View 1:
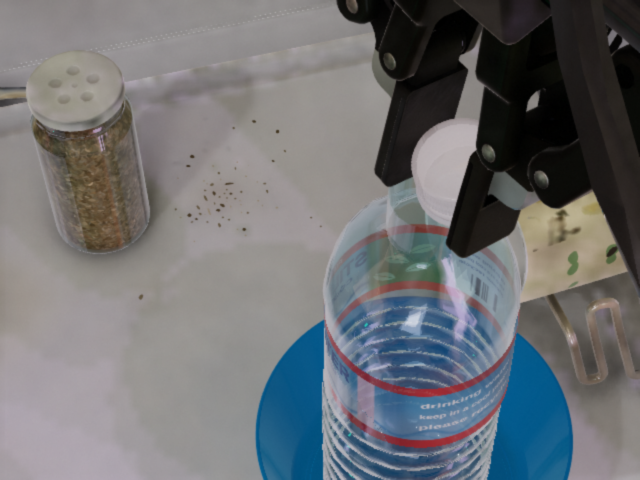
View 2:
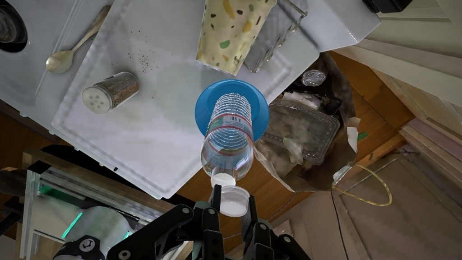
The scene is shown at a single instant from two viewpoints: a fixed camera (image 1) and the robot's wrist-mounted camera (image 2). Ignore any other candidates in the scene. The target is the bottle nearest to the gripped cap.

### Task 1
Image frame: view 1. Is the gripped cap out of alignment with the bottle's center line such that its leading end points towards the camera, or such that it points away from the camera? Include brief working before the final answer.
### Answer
If it were straight, the gripped cap would be seen about 38° from end-on
It's seen about 28° from end-on
Its rear end leans 38 - 28 = 10° towards the camera, so its leading end points away from the camera
Answer: away
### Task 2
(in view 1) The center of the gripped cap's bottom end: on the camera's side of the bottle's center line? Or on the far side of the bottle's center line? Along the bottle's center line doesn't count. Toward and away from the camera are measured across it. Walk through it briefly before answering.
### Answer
View 1: leading end at (465, 183), bottle at (429, 194)
View 2: leading end at (234, 194), bottle at (223, 183)
Let g be the gap along the axis, d the offset away from view 1's camera, and s the offset to the right in view 1
s ≈ 10.0 mm
In view 1 it looks 4.0 mm out along the axis: 0.6 g + 0.8 d - 0.01 s = 4.0
In view 2 it looks 8.4 mm out along the axis: 0.67 g - 0.61 d - 0.43 s = 8.4
Solving: g = 14.0 mm, d = -5.4 mm
Answer: camera's side
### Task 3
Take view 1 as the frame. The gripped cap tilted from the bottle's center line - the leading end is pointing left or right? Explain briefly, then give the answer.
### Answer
Leading end at (465, 183)
10 mm back along its center line: (460, 166)
If it were straight, that would be at (467, 161)
The difference has a component of 6.5 px left
At about 3.61 px/mm, that's 6.5 / 3.61 = 1.8 mm
Its rear end leans asin(1.8 / 10) = 10° that way, so its leading end points right
Answer: right
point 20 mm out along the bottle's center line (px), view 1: (432, 152)
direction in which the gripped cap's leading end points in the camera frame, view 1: [0.22, 0.42, 0.88]
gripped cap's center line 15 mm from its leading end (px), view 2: (231, 209)
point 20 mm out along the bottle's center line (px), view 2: (220, 198)
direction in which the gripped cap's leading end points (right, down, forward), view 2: [0.14, -0.66, 0.74]
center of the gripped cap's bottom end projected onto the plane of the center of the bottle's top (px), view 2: (234, 183)
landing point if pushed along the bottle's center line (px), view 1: (462, 212)
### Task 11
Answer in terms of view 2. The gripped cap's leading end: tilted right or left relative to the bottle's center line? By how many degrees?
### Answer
right, 3 degrees
